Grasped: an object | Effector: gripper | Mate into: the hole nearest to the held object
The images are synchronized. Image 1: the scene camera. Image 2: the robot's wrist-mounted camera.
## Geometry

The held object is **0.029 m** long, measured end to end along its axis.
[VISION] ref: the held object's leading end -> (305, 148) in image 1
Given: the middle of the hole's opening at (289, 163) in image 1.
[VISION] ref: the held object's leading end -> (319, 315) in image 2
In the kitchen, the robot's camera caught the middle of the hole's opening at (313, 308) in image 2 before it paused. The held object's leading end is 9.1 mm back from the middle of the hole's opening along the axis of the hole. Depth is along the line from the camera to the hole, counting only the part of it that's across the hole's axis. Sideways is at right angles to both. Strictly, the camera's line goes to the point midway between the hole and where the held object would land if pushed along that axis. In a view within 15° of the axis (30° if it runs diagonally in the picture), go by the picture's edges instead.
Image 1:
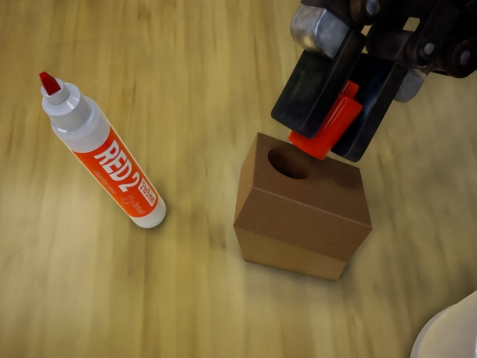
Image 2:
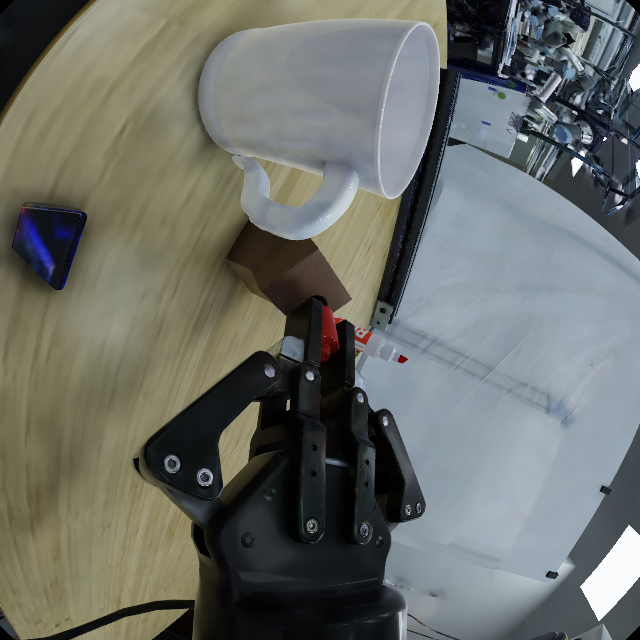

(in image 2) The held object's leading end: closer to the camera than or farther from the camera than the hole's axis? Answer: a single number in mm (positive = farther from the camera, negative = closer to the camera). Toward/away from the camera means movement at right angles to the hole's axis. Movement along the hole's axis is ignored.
-2
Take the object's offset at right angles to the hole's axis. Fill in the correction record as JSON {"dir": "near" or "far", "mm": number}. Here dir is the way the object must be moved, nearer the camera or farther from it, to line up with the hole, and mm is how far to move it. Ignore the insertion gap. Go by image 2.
{"dir": "far", "mm": 2}
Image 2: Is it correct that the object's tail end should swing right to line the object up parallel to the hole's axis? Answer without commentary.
Yes
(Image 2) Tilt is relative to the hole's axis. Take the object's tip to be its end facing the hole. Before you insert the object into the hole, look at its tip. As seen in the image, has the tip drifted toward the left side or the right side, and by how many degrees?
The right side, 19.3 degrees
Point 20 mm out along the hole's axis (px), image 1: (312, 121)
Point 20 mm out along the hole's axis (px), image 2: (327, 332)
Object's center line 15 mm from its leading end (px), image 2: (320, 335)
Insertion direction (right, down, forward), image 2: [-0.39, -0.65, 0.66]
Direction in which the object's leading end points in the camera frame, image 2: [-0.04, -0.70, 0.71]
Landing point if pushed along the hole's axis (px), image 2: (312, 304)
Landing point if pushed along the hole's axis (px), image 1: (295, 167)
